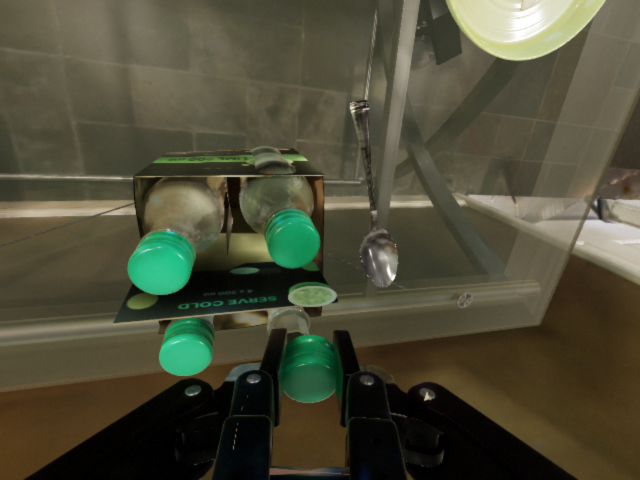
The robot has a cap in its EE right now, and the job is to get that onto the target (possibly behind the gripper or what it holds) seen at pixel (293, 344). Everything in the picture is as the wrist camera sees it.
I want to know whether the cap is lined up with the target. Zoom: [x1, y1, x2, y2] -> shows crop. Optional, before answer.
[210, 260, 370, 420]
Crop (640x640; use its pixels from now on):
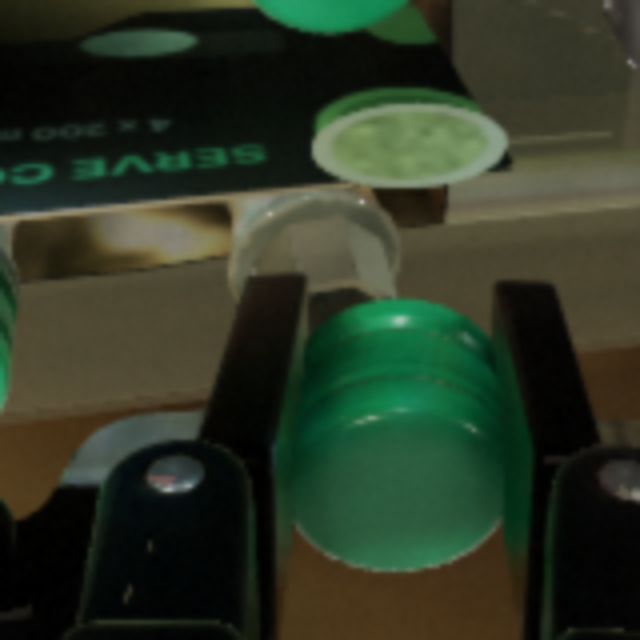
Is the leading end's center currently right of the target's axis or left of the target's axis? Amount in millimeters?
7 mm right
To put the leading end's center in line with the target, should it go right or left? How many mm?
7 mm left
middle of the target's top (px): (332, 336)
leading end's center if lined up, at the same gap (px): (361, 463)
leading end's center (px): (397, 378)
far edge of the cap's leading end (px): (415, 454)
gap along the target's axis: 22 mm
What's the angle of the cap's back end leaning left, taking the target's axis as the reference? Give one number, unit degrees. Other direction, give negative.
12.1
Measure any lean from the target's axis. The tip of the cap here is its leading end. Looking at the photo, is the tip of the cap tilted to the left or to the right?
To the right.
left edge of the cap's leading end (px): (293, 393)
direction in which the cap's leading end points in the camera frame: [-0.03, -0.42, 0.91]
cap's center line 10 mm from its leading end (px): (397, 445)
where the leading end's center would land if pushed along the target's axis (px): (363, 257)
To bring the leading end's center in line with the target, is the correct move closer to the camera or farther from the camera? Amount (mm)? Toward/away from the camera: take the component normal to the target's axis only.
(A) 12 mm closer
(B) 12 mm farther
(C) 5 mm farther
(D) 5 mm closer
B
